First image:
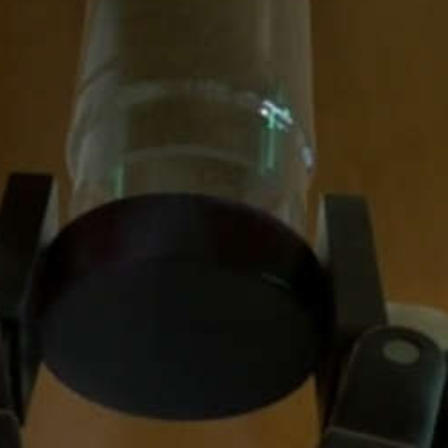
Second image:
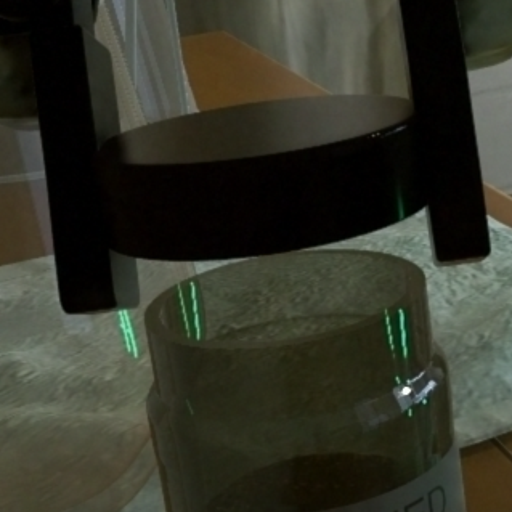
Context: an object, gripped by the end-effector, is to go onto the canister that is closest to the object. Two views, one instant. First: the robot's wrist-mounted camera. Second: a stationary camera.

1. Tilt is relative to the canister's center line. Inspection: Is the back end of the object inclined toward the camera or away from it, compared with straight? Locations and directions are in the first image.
The back end is inclined 3° toward the camera.
